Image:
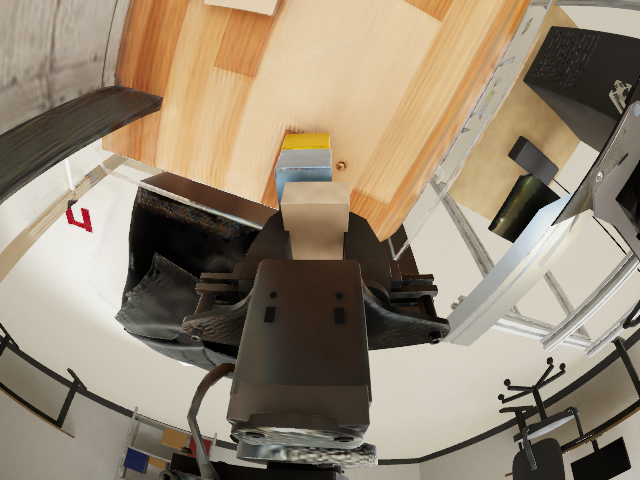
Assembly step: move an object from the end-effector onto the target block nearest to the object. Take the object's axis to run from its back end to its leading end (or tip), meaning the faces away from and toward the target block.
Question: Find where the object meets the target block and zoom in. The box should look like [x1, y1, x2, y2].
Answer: [220, 140, 410, 330]
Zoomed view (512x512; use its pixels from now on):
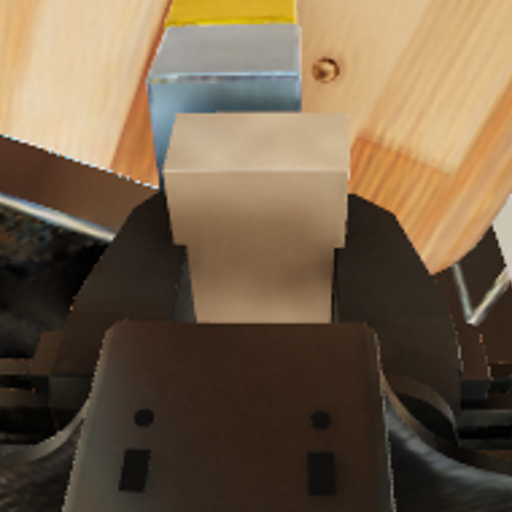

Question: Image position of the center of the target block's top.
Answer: x=231, y=212

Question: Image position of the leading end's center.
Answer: x=266, y=235

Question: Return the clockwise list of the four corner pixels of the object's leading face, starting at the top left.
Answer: x=176, y=111, x=349, y=111, x=335, y=329, x=205, y=328

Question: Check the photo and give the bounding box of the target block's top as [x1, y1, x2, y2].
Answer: [142, 72, 304, 325]

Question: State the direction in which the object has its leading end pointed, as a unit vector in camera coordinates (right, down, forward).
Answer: [0.03, -0.75, 0.66]

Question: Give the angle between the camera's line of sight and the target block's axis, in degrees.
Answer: 33.8°

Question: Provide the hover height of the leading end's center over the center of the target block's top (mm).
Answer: 7 mm

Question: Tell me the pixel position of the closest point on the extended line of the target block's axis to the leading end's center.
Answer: x=229, y=232

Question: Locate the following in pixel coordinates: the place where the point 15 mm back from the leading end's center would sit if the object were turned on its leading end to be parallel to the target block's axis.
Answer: x=264, y=283

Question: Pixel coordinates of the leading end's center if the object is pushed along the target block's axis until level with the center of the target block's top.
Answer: x=268, y=215

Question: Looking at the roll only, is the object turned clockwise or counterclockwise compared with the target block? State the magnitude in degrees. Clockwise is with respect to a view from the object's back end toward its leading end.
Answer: Clockwise, 1.1°

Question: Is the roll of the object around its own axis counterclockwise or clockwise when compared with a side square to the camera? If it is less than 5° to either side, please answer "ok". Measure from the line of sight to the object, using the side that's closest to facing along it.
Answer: ok

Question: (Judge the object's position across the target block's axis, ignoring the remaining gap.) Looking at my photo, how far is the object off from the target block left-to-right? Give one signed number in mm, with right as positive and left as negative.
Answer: +7 mm

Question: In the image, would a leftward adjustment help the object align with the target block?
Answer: Yes

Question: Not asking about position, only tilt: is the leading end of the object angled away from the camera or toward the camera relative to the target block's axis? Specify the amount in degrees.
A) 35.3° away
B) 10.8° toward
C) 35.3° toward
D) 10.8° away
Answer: B

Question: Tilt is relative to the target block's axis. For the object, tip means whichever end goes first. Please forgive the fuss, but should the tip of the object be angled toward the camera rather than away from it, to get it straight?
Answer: No
